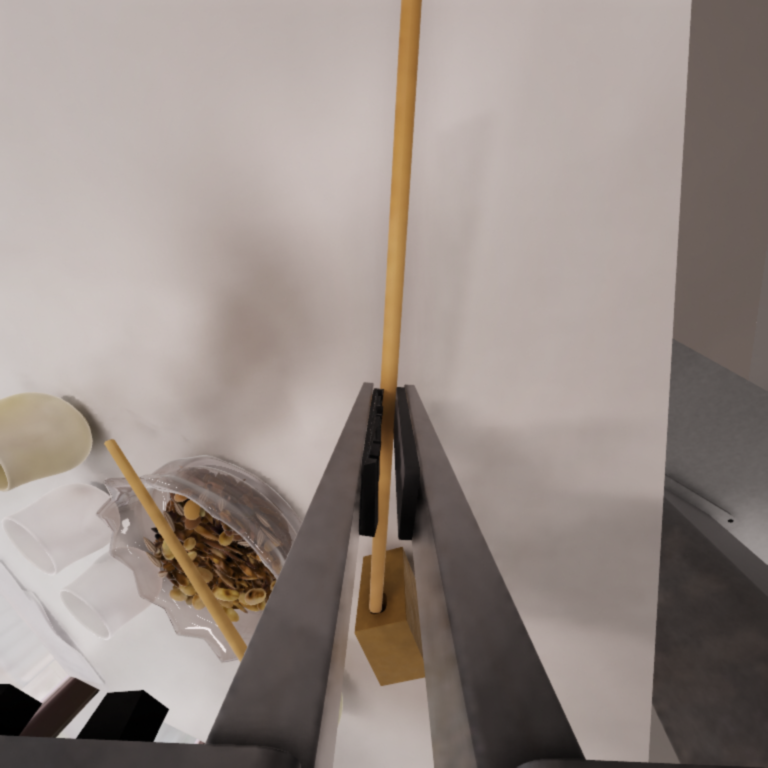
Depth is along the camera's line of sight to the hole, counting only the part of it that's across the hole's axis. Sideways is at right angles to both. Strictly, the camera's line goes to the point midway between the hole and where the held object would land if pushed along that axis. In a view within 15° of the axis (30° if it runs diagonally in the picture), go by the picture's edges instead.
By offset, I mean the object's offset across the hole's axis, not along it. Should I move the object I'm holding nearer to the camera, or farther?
I should move it farther.

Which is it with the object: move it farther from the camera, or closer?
Move it farther from the camera, 2.1 mm.

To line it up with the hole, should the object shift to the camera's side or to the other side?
the other side

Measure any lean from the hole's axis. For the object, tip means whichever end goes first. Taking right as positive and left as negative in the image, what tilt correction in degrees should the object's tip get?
16°

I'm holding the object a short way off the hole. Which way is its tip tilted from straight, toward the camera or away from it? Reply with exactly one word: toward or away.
away

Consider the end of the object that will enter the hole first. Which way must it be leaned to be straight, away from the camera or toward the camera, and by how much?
Toward the camera, 16°

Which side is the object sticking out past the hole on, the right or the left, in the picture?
left
